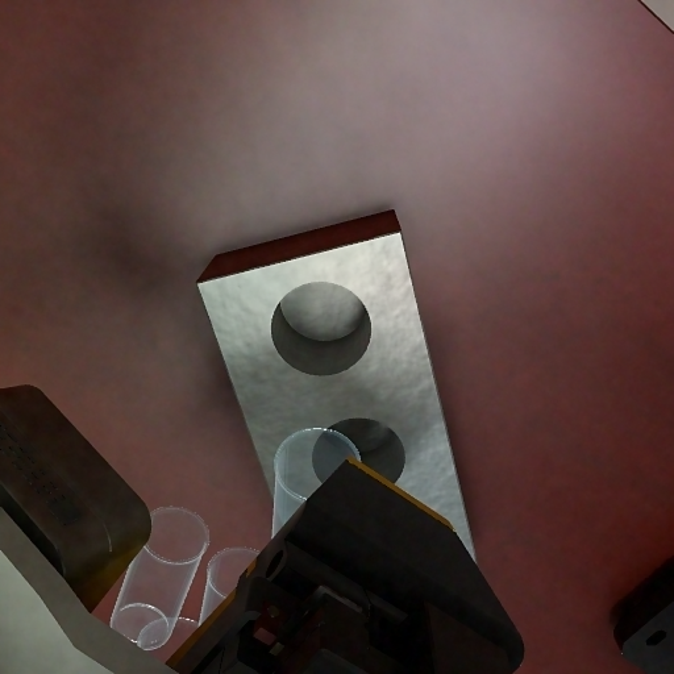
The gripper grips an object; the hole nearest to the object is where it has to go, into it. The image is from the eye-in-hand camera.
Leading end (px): [317, 465]
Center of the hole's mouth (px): [358, 459]
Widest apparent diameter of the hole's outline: 93 px
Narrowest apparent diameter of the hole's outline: 80 px
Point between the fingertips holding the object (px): [312, 531]
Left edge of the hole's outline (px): [311, 458]
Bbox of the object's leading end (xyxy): [274, 426, 361, 501]
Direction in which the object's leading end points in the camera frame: [0.01, -0.37, 0.93]
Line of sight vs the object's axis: 32.8°
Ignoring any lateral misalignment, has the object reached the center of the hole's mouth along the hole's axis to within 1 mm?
No
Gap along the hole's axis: 2.9 mm
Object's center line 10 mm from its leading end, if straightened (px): [316, 480]
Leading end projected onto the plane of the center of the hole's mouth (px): [318, 460]
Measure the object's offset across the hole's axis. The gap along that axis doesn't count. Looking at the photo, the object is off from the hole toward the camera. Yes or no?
No
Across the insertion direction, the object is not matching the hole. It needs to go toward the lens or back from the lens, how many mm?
Toward the lens, 1.0 mm.
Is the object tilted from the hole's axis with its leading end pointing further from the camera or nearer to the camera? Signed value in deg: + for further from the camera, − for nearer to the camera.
-0.2
